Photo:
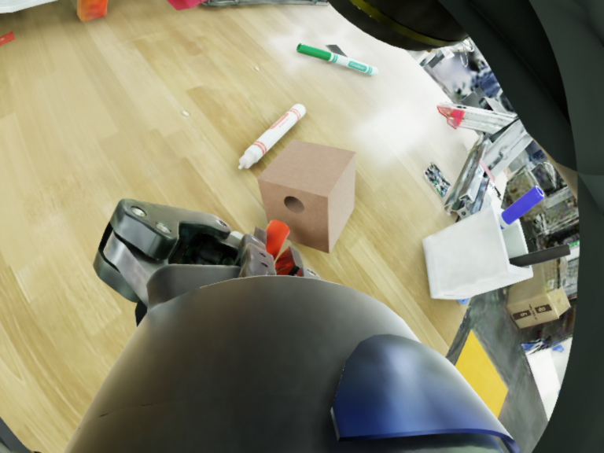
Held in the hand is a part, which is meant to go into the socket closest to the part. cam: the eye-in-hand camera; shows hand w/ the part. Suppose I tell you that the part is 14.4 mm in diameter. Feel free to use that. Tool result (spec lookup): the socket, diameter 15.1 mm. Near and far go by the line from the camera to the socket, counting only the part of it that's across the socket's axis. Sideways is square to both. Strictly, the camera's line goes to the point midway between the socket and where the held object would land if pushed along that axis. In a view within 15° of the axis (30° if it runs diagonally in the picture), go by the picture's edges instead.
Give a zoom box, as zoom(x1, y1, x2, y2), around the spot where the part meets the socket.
zoom(210, 180, 310, 280)
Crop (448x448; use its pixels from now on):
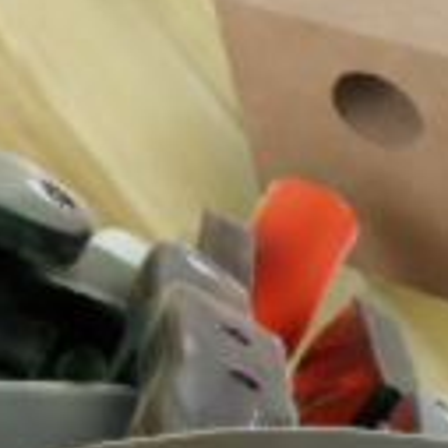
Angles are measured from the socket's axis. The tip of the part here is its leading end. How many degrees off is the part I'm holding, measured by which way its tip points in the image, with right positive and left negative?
-6°
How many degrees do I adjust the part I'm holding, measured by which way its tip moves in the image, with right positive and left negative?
6°
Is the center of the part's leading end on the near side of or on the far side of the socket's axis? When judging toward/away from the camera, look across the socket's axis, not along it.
Far side
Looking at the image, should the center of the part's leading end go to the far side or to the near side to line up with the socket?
Near side
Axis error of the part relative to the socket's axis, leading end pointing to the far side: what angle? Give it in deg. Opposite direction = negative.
-6
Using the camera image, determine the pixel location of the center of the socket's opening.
[377, 111]
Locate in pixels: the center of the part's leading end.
[314, 208]
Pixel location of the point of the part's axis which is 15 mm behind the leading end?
[268, 292]
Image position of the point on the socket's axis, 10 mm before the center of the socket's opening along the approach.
[344, 157]
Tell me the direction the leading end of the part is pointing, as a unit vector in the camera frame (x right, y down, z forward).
[0.40, -0.79, 0.47]
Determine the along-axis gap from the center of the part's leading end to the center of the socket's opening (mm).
15 mm
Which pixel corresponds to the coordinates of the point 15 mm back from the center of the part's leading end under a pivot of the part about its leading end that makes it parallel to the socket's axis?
[261, 282]
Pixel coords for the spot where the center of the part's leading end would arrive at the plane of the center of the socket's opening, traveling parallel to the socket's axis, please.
[361, 142]
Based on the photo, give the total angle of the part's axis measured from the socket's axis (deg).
8°
